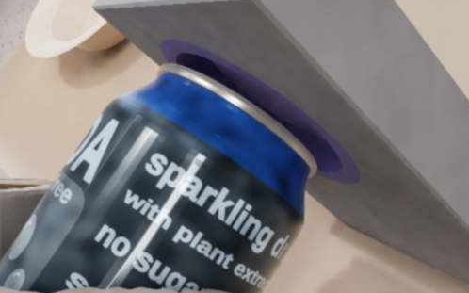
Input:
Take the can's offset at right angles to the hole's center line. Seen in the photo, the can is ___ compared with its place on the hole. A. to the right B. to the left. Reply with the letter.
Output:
B
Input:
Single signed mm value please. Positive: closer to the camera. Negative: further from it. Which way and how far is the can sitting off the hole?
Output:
3
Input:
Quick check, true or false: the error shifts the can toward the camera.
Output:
True
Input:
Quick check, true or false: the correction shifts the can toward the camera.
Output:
False
